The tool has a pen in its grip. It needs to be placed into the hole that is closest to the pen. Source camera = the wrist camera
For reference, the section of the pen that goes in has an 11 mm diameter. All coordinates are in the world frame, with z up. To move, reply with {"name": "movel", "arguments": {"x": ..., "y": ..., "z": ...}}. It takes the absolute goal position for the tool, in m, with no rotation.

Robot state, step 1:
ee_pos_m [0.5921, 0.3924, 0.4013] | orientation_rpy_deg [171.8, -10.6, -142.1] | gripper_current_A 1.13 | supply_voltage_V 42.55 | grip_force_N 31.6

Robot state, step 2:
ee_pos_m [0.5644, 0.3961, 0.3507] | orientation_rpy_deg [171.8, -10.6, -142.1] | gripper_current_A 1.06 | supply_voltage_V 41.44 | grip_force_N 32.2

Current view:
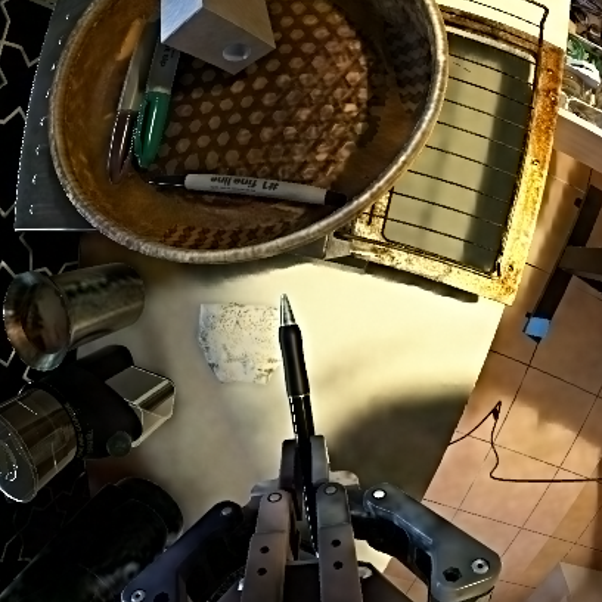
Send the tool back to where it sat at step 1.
{"name": "movel", "arguments": {"x": 0.5921, "y": 0.3924, "z": 0.4013}}

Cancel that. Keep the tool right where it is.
{"name": "movel", "arguments": {"x": 0.5644, "y": 0.3961, "z": 0.3507}}
